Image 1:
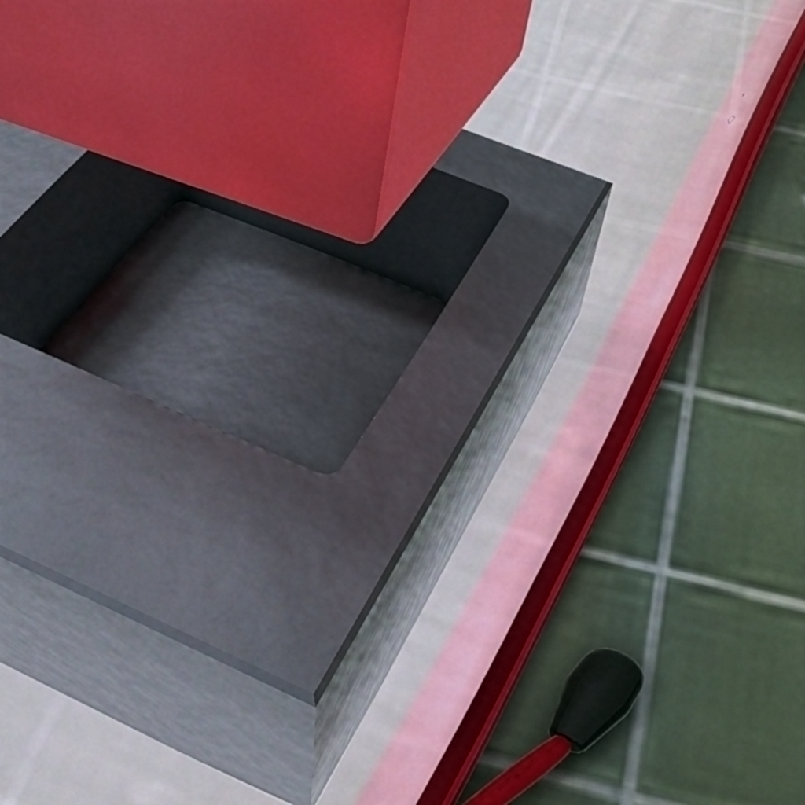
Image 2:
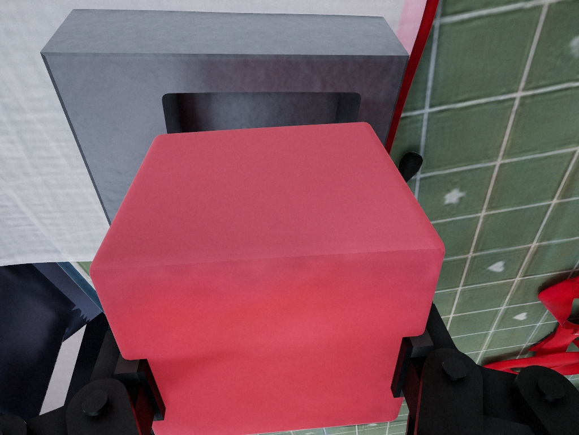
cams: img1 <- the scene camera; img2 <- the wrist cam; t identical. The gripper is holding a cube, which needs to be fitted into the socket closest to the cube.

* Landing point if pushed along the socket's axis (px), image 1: [257, 225]
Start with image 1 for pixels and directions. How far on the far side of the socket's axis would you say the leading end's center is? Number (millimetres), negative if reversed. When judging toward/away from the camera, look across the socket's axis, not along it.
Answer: 5.9
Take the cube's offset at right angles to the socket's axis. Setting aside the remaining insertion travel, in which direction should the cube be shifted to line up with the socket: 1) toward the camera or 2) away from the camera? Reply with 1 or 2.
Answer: 1
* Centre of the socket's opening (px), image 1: [240, 248]
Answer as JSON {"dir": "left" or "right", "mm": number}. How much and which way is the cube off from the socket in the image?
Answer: {"dir": "right", "mm": 3.3}
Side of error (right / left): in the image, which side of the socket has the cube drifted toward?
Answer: Right
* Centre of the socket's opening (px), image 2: [262, 169]
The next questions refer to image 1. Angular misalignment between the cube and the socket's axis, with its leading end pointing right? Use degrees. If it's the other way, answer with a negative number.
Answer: -4
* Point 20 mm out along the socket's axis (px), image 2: [264, 200]
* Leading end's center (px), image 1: [255, 81]
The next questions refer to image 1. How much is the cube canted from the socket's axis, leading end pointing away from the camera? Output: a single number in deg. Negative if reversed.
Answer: -9
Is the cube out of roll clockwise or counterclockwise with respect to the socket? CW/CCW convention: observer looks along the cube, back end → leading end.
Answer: Counterclockwise
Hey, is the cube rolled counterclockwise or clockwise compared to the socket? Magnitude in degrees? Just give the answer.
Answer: Counterclockwise, 3°
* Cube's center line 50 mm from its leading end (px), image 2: [274, 314]
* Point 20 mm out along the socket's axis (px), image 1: [237, 165]
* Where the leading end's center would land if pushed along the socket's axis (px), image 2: [262, 157]
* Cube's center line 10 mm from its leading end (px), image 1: [258, 26]
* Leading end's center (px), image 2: [266, 211]
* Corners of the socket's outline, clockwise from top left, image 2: [157, 91], [362, 91], [336, 224], [185, 229]
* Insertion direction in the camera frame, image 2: [-0.10, -0.72, 0.69]
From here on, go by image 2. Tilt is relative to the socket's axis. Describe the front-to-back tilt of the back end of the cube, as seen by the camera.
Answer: Leaning toward the camera
